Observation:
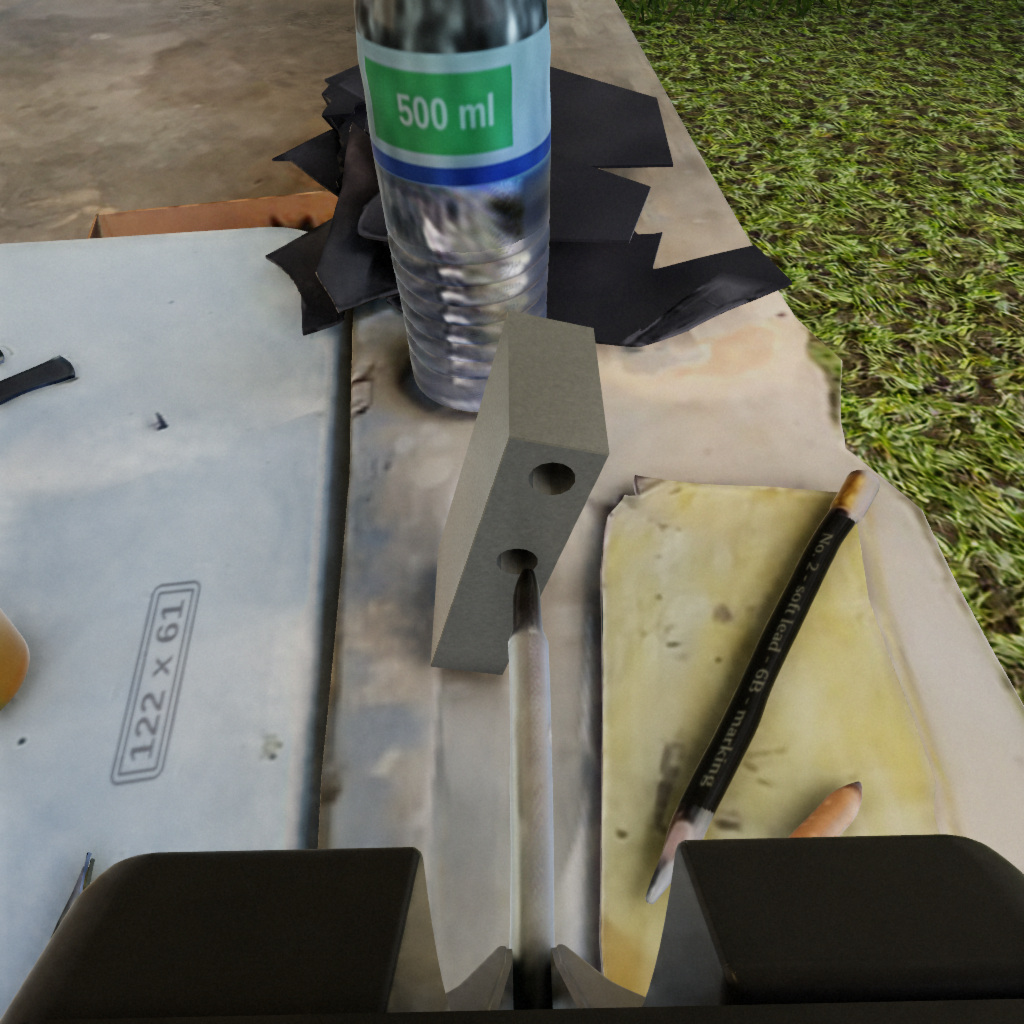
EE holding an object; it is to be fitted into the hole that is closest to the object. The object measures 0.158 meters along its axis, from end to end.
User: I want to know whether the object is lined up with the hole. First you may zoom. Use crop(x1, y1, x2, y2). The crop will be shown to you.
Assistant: crop(430, 510, 620, 700)
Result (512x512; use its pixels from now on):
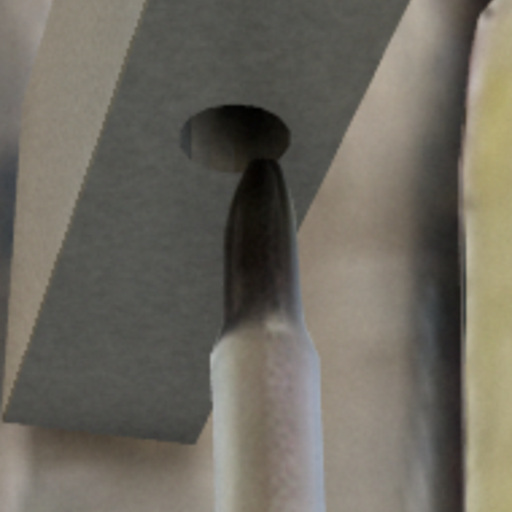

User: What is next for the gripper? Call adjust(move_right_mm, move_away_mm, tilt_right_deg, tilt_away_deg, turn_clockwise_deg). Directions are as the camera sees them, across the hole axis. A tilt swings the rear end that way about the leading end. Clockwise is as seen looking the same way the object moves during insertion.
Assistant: adjust(-2.9, -2.2, 1, 4, 0)
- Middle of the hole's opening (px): (234, 139)
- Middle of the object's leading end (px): (263, 166)
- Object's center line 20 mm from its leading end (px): (264, 331)
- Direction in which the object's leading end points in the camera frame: [0.01, -0.71, 0.70]
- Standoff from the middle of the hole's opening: 1.7 mm
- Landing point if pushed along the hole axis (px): (263, 152)
